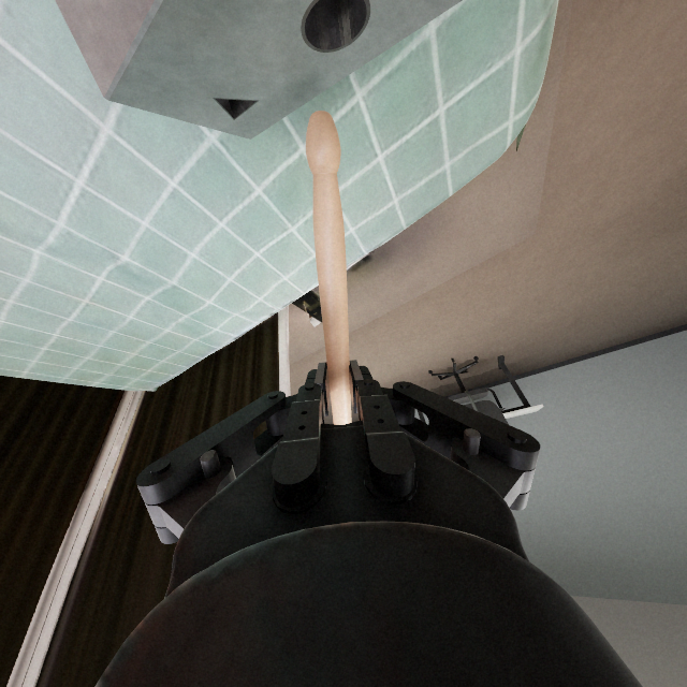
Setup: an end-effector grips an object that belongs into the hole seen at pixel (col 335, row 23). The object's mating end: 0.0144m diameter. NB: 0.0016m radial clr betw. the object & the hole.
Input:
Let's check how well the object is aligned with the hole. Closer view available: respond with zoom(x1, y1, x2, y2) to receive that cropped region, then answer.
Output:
zoom(140, 0, 510, 370)
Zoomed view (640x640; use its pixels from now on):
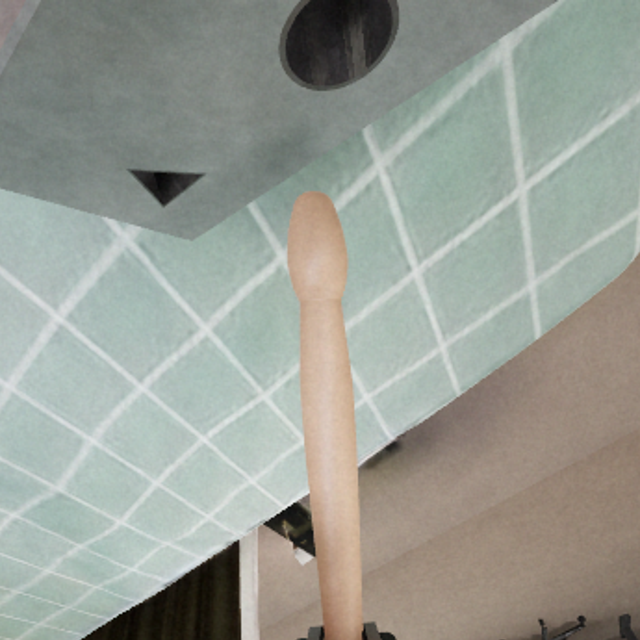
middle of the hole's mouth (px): (338, 41)
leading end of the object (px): (312, 194)
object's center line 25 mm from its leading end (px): (322, 334)
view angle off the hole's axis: 61 degrees
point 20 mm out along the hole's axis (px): (360, 209)
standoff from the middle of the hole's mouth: 0.96 cm
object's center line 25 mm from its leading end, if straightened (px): (336, 331)
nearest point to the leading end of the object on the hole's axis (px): (349, 127)
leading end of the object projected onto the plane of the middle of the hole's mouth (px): (302, 131)

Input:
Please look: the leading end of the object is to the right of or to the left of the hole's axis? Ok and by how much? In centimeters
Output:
0.90 cm left

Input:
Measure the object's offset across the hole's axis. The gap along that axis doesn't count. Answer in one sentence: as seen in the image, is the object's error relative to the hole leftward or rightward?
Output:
Its error is leftward.

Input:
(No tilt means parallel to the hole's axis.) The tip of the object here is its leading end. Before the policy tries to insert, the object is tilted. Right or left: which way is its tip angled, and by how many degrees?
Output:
Right, 8 degrees

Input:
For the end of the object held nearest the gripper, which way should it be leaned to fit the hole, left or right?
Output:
right

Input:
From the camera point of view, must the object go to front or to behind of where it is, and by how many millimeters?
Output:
To front, 18.2 mm

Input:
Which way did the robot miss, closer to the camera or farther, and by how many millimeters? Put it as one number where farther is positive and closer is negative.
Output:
+18.2 mm

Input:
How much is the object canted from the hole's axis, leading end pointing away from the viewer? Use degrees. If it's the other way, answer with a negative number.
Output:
-5
